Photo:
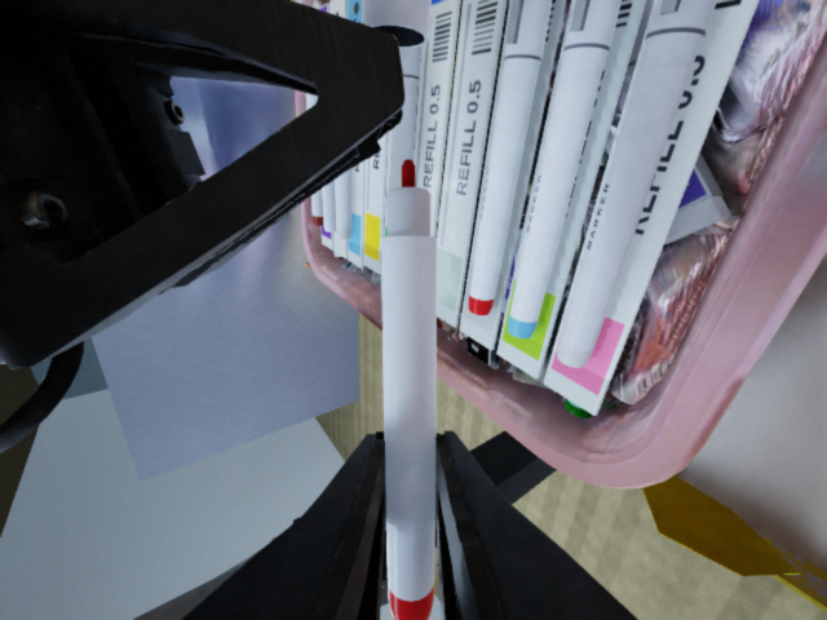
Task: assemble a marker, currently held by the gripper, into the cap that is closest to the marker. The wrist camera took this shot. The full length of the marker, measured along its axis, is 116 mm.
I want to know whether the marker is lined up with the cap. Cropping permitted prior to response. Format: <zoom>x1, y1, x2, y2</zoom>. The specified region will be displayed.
<zoom>220, 0, 630, 410</zoom>
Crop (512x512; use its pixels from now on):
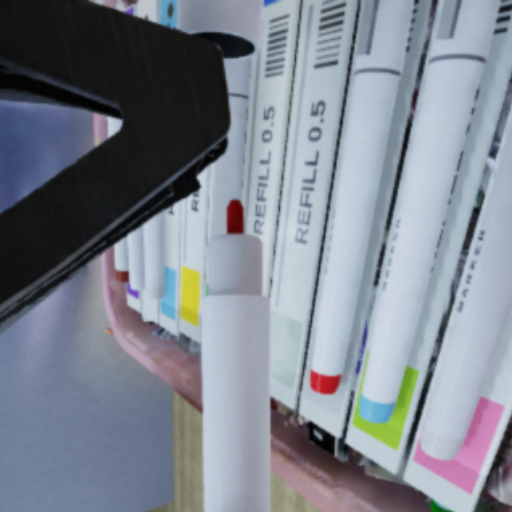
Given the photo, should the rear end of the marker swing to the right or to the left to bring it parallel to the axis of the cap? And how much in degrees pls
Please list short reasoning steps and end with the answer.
Leading end at (235, 199)
50 mm back along its center line: (236, 462)
If it were straight, that would be at (223, 438)
The difference has a component of 12.5 px to the right
At about 4.69 px/mm, that's 12.5 / 4.69 = 2.7 mm
Its rear end leans asin(2.7 / 50) = 3° that way, so its leading end points to the left
Final answer: 3° left
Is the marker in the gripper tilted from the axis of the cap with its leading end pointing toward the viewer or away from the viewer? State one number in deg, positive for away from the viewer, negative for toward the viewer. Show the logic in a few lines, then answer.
If it were straight, the marker would be seen about 88° from end-on
It's seen about 73° from end-on
Its rear end leans 88 - 73 = 15° toward the viewer, so its leading end points away from the viewer
Final answer: 15
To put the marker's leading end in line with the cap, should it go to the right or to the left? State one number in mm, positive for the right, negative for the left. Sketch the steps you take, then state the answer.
Leading end at (235, 199), cap at (219, 46)
Gap along the axis ≈ 22.0 mm
Pushed straight in, it lands at (242, 55)
Its miss has a component of 23.7 px to the right
Scale that way ≈ 6.14 px/mm
Offset = 23.7 / 6.14 = 3.9 mm
Final answer: -3.9
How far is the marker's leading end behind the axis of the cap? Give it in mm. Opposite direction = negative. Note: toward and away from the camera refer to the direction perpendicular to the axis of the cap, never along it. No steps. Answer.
3.5
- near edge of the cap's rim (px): (218, 32)
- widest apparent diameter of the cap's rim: 73 px
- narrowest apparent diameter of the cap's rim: 26 px
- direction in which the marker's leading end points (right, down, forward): [0.00, -0.99, -0.12]
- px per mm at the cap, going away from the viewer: 2.2
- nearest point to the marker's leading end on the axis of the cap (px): (214, 197)
